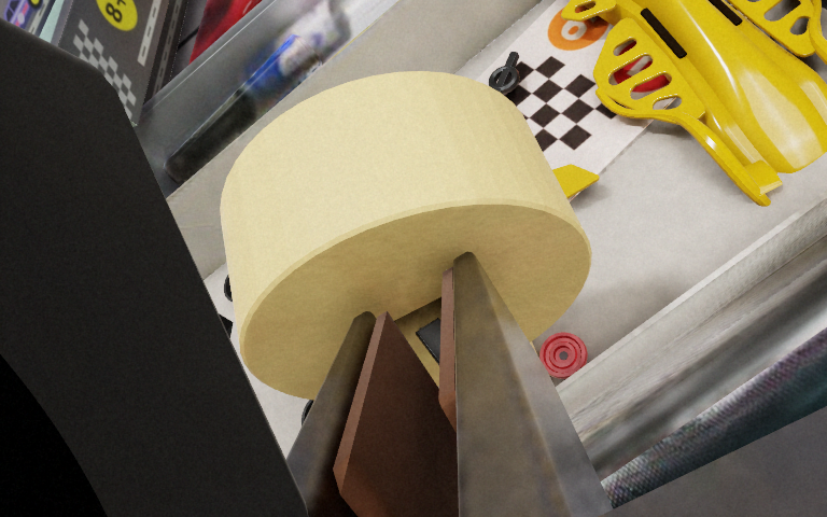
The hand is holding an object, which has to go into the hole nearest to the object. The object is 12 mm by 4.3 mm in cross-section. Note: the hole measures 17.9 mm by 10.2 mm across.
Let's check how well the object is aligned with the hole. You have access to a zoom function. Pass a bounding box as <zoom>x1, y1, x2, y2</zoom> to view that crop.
<zoom>340, 190, 570, 420</zoom>
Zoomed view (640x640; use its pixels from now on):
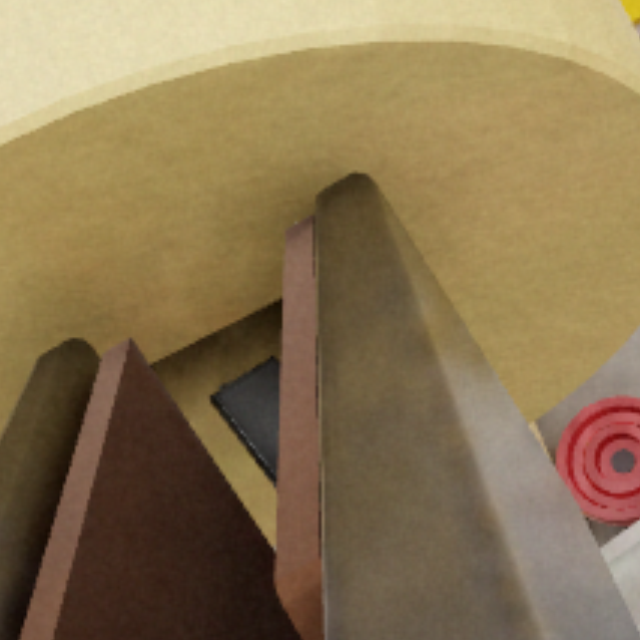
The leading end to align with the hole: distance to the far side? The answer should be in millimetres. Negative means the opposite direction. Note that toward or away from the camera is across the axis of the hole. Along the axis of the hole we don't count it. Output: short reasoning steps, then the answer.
Leading end at (286, 359), hole at (231, 364)
Gap along the axis ≈ 3.1 mm
Pushed straight in, it lands at (272, 320)
Its miss has a component of 29.0 px to the near side
Scale that way ≈ 6.87 px/mm
Offset = 29.0 / 6.87 = 4.2 mm
Answer: 4.2
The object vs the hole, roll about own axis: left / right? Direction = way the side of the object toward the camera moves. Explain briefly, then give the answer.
Across its leading end, its midline runs from (203, 392) to (367, 326)
Matched to the hole, that would run from (210, 402) to (363, 314)
So it's rolled about 25° right
Answer: right
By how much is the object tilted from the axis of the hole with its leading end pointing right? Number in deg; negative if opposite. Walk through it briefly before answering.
Leading end at (286, 359)
10 mm back along its center line: (350, 491)
If it were straight, that would be at (332, 491)
The difference has a component of 17.4 px right
At about 15.62 px/mm, that's 17.4 / 15.62 = 1.1 mm
Its back end leans asin(1.1 / 10) = 6° that way, so its leading end points left
Answer: -6
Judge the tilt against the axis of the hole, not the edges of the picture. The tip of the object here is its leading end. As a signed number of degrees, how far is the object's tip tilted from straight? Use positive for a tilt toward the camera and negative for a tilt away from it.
+9°
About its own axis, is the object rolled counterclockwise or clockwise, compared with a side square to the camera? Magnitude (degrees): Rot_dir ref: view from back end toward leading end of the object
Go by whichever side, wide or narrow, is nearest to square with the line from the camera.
11 degrees clockwise
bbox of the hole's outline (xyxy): [93, 286, 351, 429]
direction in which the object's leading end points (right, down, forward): [-0.39, -0.82, 0.41]
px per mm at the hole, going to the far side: 6.7
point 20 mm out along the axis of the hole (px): (318, 629)
